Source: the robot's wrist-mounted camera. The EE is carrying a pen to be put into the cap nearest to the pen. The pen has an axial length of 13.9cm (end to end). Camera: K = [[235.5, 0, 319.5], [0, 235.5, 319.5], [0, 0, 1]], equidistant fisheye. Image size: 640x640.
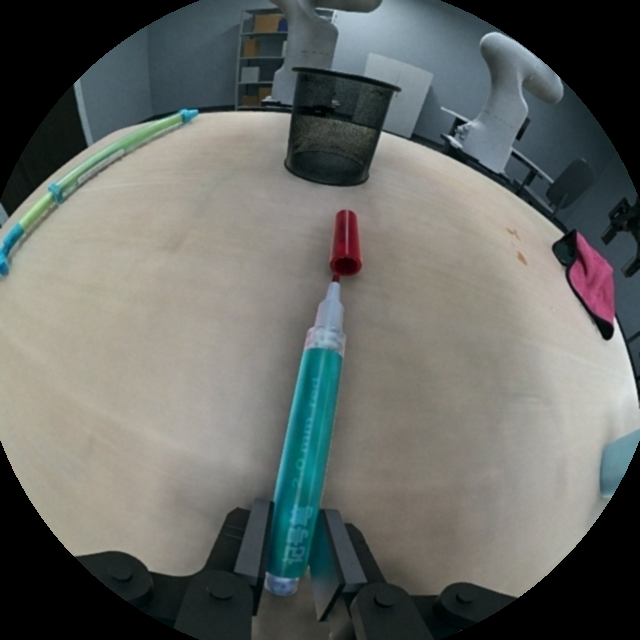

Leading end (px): [336, 274]
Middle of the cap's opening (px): [345, 266]
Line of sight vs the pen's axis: 47°
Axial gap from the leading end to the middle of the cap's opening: 7 mm
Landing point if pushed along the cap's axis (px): [337, 264]
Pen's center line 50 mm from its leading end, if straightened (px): [331, 373]
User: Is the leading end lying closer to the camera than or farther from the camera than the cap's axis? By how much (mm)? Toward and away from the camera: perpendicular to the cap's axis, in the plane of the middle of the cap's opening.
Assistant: Closer, 1 mm
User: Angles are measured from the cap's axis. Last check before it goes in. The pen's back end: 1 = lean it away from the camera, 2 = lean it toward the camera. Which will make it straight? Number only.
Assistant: 1
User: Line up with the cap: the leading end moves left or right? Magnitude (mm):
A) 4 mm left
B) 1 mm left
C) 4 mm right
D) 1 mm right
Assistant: C
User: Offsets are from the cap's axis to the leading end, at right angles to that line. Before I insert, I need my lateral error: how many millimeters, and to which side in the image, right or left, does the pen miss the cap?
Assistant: 4 mm, left
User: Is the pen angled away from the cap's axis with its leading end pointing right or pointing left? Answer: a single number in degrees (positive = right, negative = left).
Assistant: 5
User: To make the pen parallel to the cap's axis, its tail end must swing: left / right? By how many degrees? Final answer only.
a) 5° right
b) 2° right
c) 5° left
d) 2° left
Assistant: a
